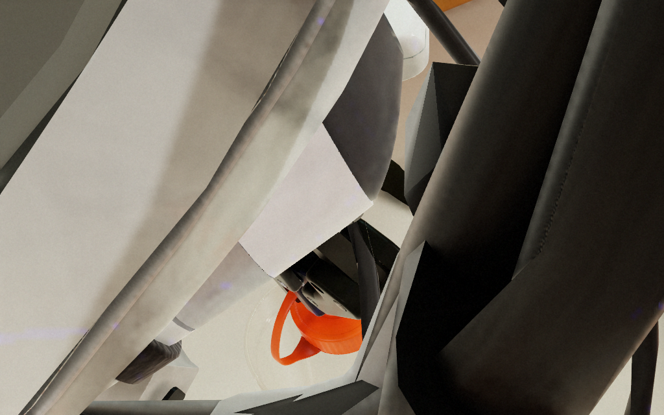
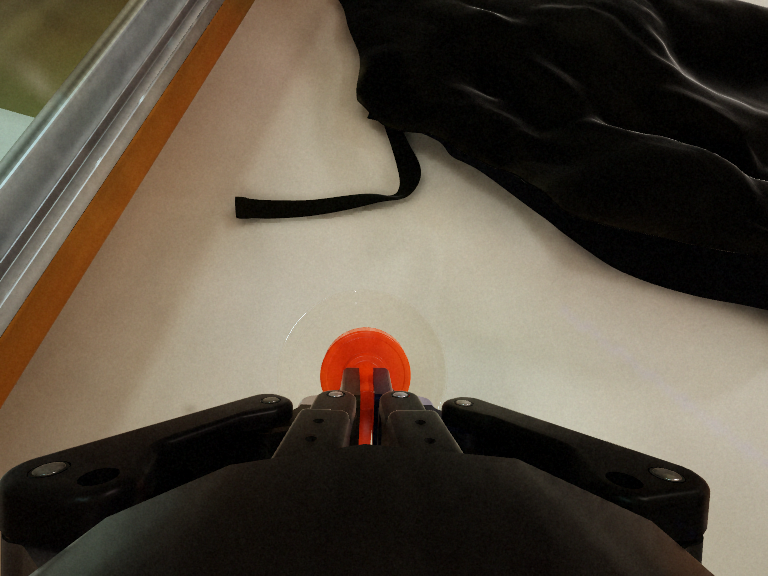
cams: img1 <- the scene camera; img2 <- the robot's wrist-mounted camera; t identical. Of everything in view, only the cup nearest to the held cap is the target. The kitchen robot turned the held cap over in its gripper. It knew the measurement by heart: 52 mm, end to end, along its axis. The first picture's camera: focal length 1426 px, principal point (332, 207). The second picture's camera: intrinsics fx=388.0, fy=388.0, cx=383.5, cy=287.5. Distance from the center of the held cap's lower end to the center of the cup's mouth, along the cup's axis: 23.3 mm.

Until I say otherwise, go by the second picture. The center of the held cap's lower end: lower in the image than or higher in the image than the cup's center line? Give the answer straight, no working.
Lower
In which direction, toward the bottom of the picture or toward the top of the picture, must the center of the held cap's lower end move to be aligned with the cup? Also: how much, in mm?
Up, 5.5 mm
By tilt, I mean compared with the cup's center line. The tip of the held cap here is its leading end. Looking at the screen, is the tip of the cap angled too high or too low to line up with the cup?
Too high
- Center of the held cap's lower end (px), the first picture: (341, 311)
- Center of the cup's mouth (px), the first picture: (349, 337)
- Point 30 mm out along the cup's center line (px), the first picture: (348, 292)
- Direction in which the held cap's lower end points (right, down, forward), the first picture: [0.24, 0.47, 0.85]
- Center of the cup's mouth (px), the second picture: (363, 368)
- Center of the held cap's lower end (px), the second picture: (365, 372)
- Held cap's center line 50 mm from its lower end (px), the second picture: (366, 402)
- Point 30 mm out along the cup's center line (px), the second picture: (363, 358)
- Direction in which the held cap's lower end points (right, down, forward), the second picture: [-0.06, 0.01, 1.00]
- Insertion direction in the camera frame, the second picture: [-0.05, 0.35, 0.93]
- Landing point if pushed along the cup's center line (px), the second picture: (365, 379)
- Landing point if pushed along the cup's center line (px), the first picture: (342, 345)
